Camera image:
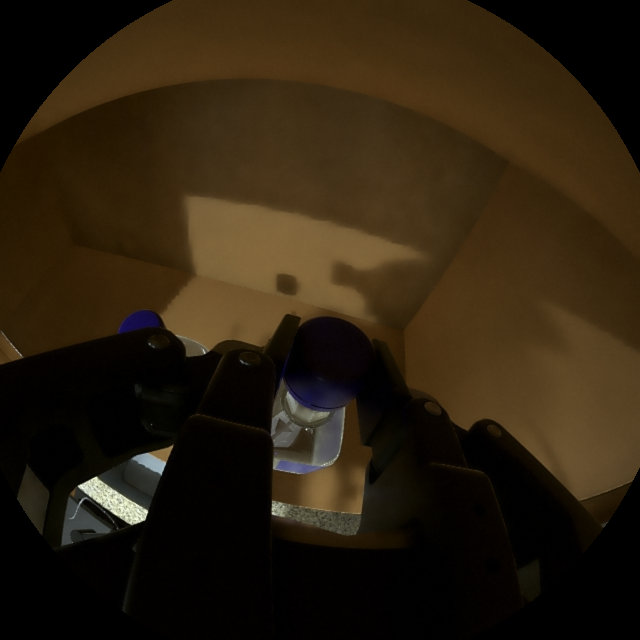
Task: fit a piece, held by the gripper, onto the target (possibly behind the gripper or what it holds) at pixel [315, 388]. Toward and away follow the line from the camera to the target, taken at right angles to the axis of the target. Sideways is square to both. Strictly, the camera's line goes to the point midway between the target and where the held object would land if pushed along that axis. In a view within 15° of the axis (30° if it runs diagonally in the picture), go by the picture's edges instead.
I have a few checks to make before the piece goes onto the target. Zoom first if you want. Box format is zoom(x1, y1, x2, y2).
zoom(220, 320, 390, 490)
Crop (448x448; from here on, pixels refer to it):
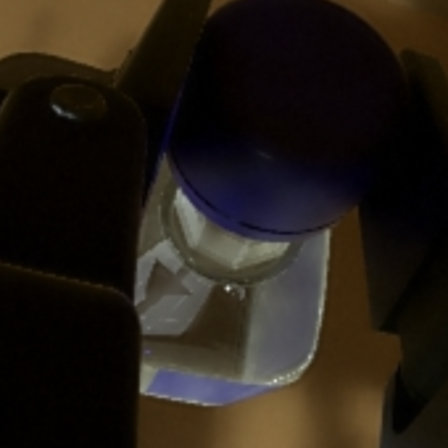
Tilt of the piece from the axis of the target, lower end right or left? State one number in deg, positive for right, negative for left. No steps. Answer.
-1
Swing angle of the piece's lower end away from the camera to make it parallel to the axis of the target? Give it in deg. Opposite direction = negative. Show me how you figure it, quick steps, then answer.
If it were straight, the piece would be seen about 29° from end-on
It's seen about 34° from end-on
Its rear end leans 34 - 29 = 5° farther from the camera, so its lower end points closer to the camera
So: 5
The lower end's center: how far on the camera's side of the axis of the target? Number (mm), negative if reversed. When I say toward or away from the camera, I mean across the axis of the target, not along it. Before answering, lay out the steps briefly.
Lower end at (268,146), target at (251,180)
Gap along the axis ≈ 24.8 mm
Pushed straight on, it lands at (239,205)
Its miss has a component of 27.6 px closer to the camera
Scale that way ≈ 4.94 px/mm
Offset = 27.6 / 4.94 = 5.6 mm
So: 5.6
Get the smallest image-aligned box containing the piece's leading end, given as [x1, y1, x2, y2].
[164, 63, 364, 242]
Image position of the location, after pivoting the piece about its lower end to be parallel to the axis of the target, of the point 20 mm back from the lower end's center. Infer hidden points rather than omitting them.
(302,74)
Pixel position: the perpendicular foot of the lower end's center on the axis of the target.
(282,117)
